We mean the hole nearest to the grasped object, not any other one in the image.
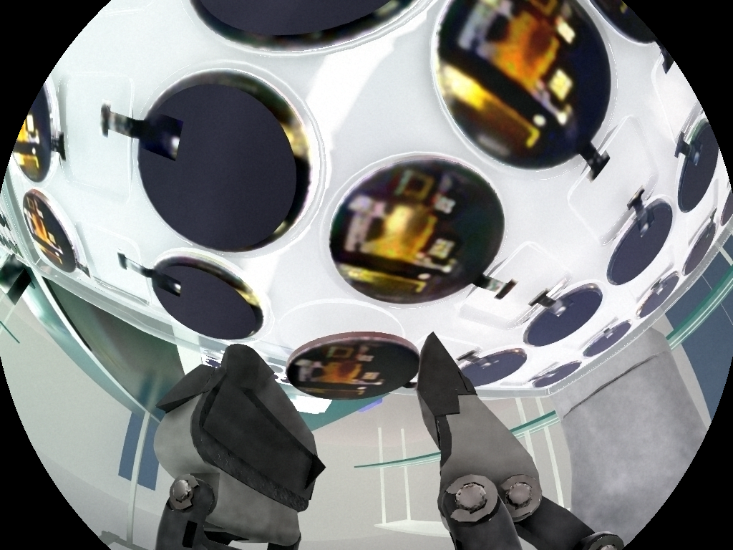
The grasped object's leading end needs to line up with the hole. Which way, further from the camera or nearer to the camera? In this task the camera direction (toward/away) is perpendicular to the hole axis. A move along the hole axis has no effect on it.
Further
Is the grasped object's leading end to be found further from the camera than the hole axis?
No
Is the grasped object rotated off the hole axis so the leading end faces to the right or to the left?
Left
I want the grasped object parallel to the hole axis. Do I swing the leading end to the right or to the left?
Right
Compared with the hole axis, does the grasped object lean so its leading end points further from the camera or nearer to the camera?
Further
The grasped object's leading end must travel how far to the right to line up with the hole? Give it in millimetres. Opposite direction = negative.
-5.1
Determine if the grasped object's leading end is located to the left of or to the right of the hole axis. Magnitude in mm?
Right, 5.1 mm
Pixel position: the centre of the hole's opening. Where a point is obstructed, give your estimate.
(339, 343)
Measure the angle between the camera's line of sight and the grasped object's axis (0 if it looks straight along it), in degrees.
63 degrees
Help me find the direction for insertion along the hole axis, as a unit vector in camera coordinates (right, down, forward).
[-0.03, -0.70, 0.71]
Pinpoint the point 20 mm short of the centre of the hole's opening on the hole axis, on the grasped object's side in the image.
(338, 393)
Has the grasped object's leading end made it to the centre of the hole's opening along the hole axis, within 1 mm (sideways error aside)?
No
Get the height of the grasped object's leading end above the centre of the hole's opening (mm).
12.2 mm
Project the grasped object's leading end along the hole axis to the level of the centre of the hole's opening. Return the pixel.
(353, 338)
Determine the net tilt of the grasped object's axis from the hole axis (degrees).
6 degrees
